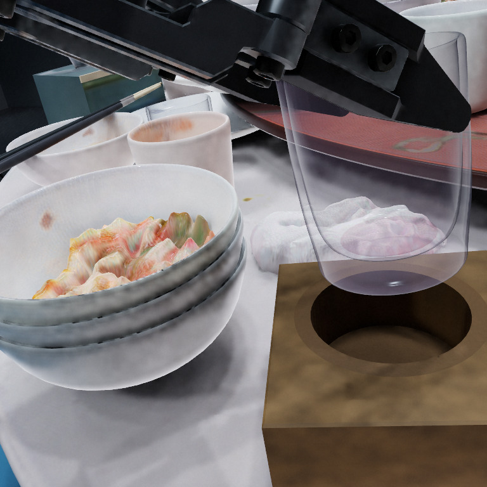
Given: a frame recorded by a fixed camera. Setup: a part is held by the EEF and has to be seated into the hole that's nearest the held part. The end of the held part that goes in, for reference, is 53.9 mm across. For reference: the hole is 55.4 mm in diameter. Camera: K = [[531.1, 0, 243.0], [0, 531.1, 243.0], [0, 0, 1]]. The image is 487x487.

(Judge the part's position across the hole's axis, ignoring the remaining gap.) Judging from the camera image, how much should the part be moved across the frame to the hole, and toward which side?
1 mm toward the left
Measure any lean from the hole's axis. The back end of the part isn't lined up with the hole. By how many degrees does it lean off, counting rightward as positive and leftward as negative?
-5°
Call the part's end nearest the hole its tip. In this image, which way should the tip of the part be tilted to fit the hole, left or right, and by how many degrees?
Left, 5 degrees
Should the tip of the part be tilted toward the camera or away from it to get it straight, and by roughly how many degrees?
Away from the camera, 3°
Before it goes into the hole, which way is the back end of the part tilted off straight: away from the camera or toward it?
The back end is tilted 3° away from the camera.
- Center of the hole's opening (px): (387, 311)
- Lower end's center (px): (390, 259)
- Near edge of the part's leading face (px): (391, 297)
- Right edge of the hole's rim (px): (471, 312)
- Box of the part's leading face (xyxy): [320, 229, 467, 297]
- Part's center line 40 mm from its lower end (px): (377, 147)
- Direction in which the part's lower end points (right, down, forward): [0.22, 0.89, 0.39]
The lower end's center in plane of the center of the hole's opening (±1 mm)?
No
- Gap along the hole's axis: 20 mm
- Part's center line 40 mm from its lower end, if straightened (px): (388, 148)
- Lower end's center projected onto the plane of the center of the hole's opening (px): (391, 307)
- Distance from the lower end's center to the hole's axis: 3 mm
